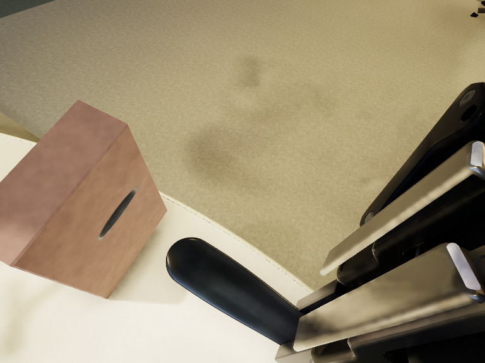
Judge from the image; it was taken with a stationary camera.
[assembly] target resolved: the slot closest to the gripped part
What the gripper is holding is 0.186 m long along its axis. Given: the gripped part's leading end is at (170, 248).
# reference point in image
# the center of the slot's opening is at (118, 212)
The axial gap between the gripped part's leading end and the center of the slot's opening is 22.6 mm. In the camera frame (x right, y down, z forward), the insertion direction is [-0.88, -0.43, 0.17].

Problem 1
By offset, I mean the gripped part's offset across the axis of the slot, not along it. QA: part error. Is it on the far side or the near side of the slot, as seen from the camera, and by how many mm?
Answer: Far side, 10 mm
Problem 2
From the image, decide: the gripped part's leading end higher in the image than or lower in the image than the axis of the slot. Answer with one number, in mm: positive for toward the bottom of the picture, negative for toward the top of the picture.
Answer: +2
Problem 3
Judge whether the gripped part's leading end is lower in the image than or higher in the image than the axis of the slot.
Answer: lower
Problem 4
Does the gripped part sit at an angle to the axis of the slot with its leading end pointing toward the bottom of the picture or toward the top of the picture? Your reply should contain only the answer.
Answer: up
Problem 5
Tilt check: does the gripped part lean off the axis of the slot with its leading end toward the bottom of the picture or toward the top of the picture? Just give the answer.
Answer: up
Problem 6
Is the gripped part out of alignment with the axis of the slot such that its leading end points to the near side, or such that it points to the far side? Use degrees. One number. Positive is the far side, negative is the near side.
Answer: -9
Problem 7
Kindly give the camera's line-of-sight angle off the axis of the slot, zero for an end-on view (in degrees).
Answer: 65
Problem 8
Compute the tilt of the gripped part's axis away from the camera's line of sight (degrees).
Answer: 84
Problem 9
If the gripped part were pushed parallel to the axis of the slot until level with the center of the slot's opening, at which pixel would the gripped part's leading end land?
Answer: (124, 222)
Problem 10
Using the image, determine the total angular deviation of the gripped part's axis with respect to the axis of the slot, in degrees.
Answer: 10
